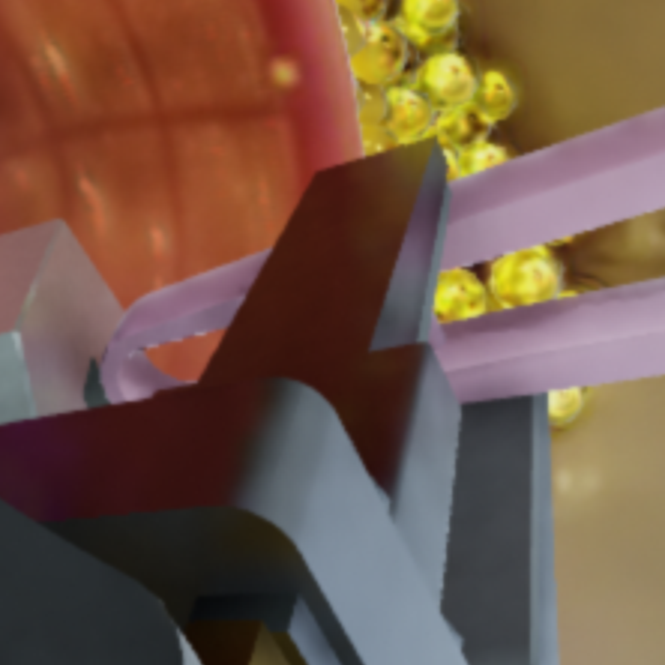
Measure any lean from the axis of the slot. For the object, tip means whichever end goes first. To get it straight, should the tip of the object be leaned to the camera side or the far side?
Lean it 17° to the camera side.

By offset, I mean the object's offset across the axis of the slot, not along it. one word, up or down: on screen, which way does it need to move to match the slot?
down

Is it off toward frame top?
Yes

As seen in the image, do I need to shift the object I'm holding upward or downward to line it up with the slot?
downward
